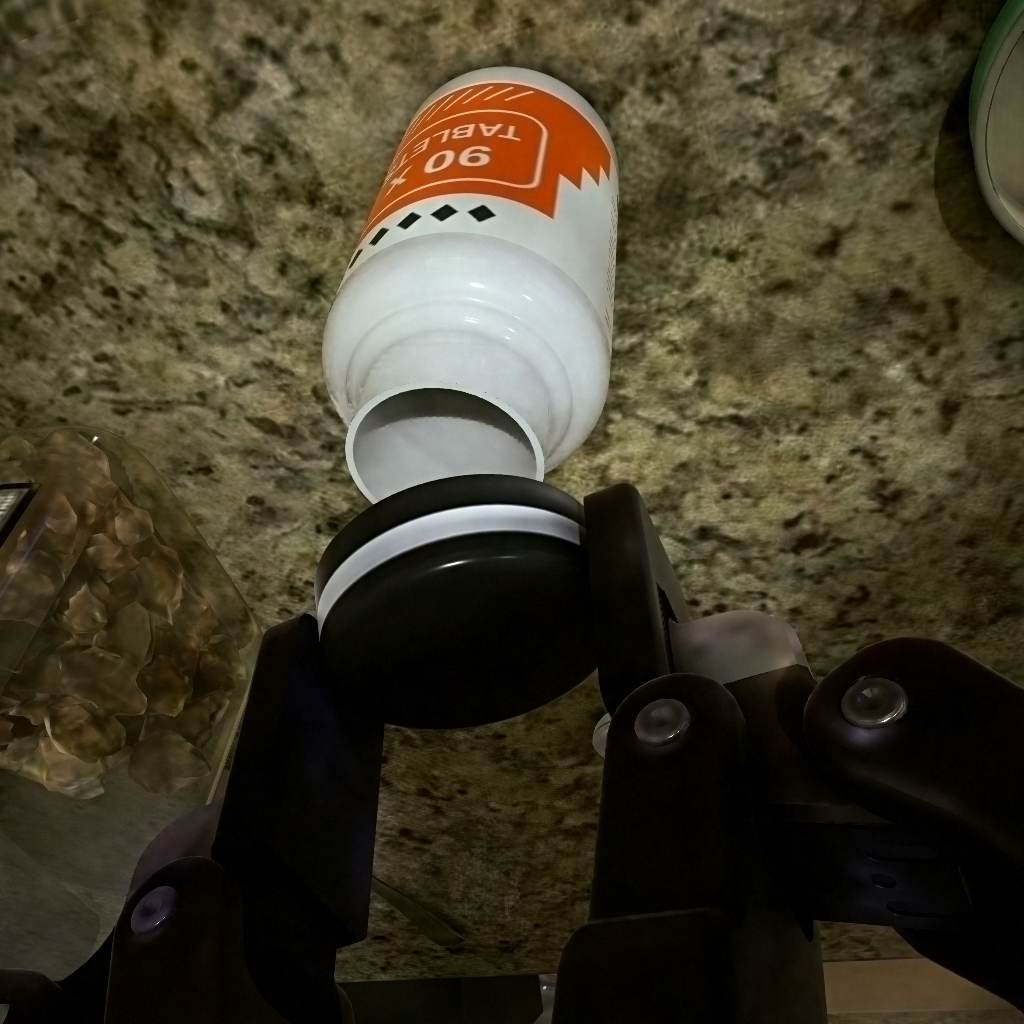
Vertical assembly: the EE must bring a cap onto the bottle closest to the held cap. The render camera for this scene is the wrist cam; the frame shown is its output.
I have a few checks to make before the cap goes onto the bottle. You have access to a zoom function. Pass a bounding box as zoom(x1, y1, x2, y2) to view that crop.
zoom(290, 290, 810, 810)
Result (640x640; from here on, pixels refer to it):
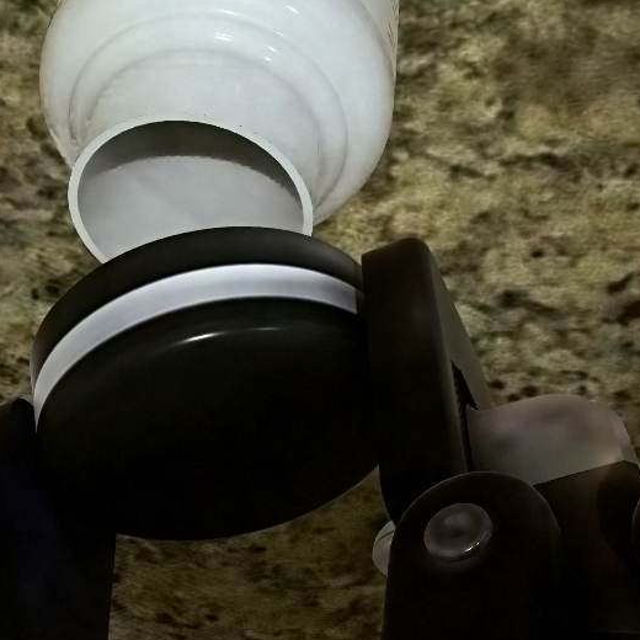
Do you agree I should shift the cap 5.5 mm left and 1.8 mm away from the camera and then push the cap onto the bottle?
No. Swing the cap's tail end 18° left and 3° toward the camera, pivoting on its leading end. Then make that move, and push it straight on.
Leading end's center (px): (209, 346)
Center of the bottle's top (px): (190, 213)
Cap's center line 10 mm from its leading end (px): (224, 418)
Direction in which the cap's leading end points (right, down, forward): [-0.20, -0.75, 0.64]
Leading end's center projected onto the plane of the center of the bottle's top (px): (234, 211)
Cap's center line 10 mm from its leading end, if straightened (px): (196, 413)
